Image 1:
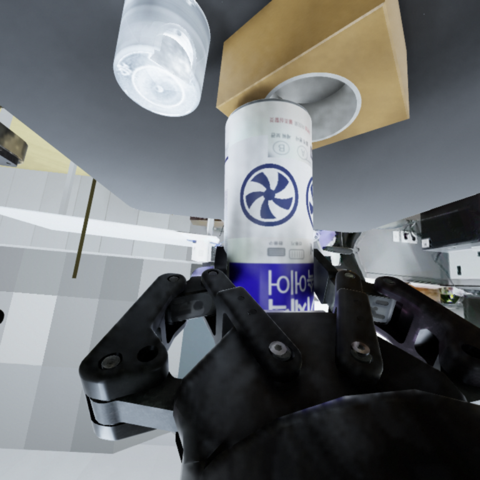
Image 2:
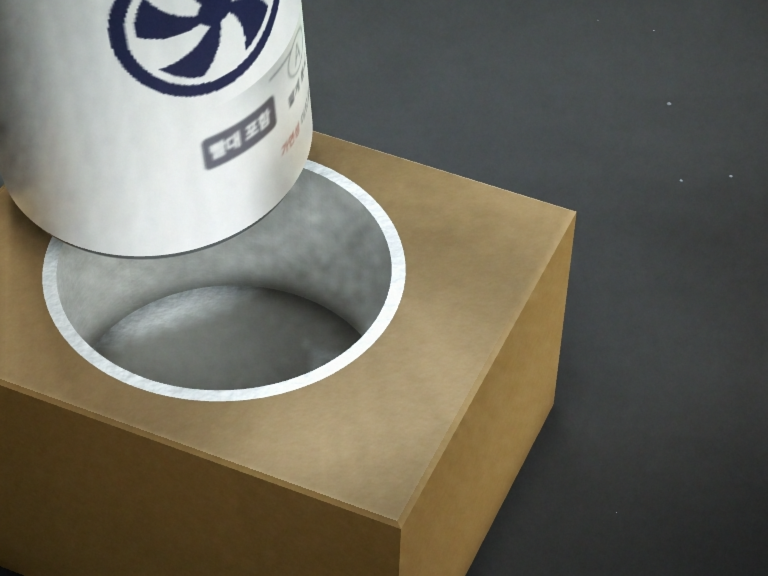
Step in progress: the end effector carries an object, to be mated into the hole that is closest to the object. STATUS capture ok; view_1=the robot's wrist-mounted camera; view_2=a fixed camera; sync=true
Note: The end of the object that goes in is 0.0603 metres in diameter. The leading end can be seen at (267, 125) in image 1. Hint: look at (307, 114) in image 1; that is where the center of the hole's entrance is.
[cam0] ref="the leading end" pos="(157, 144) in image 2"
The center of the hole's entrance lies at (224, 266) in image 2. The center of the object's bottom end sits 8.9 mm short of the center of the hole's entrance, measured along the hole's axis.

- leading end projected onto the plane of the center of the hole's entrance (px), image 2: (159, 179)
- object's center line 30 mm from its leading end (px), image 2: (137, 33)
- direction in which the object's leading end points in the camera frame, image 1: [0.01, -1.00, 0.07]
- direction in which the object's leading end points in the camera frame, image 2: [0.04, 0.62, 0.78]
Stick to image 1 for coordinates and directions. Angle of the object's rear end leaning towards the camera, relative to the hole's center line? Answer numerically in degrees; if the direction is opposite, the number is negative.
-6
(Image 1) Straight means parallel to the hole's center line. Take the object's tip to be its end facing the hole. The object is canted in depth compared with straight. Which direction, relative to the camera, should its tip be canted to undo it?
Away from the camera
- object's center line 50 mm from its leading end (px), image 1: (267, 193)
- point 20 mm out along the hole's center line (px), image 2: (221, 187)
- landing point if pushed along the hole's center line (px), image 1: (268, 114)
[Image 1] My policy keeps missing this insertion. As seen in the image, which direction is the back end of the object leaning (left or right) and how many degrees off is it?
Right, 3 degrees
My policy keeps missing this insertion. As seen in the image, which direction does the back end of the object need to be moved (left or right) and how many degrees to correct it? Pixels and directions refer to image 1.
Left, 3 degrees
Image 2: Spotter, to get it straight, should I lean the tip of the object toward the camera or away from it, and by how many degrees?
Toward the camera, 6°
